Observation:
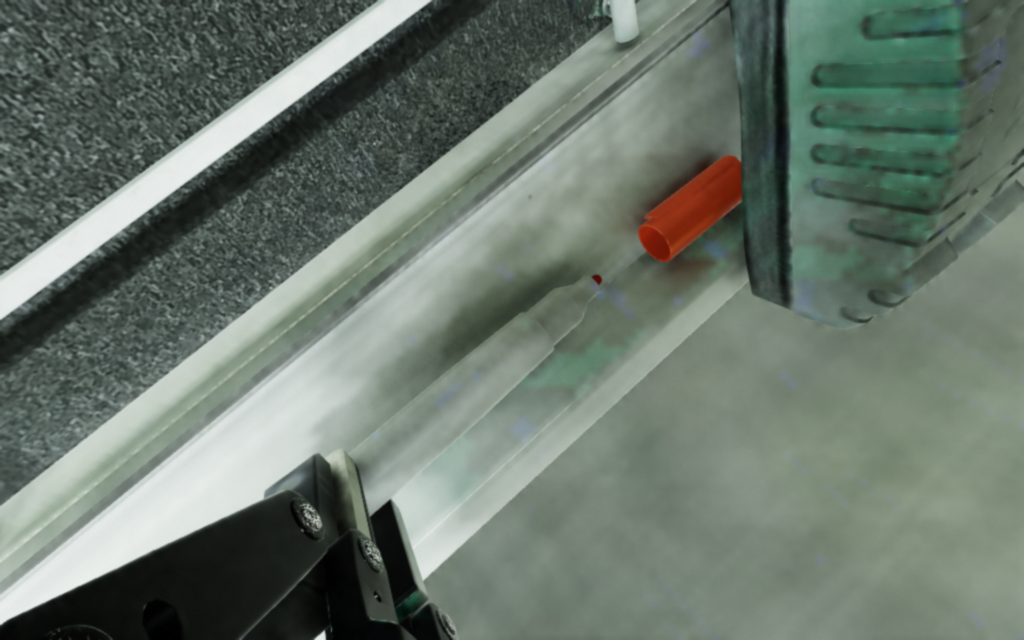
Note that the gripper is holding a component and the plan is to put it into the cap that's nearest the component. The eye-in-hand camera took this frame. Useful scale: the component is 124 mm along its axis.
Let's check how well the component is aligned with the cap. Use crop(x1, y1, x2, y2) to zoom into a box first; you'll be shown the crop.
crop(530, 180, 700, 350)
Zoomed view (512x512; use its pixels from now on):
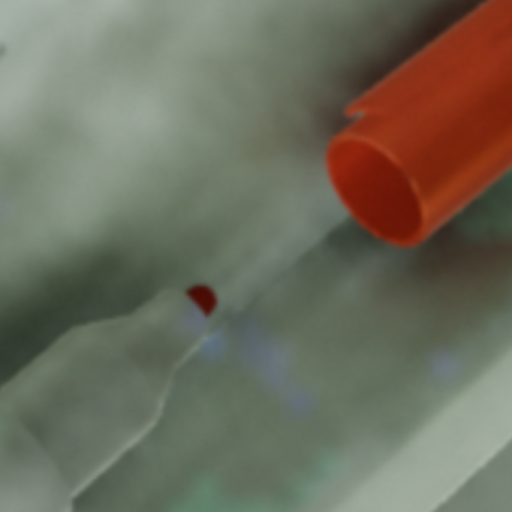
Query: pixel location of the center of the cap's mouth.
x=375, y=190
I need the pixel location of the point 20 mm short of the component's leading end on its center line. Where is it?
x=86, y=399
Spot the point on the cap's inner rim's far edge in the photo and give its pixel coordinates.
x=351, y=209
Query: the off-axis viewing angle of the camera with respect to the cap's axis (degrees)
60°
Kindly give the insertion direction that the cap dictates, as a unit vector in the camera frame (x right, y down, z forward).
[0.78, -0.59, 0.21]
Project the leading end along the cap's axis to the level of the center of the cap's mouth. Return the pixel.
x=369, y=168
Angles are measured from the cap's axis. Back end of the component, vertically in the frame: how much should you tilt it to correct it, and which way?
3°, up
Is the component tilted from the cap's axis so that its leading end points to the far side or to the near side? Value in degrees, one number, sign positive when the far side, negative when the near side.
+6
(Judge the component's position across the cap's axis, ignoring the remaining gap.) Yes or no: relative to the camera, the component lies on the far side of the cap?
No
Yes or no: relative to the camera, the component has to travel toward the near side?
No
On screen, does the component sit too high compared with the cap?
Yes
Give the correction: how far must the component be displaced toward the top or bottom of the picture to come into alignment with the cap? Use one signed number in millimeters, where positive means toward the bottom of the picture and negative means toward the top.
+2.5 mm
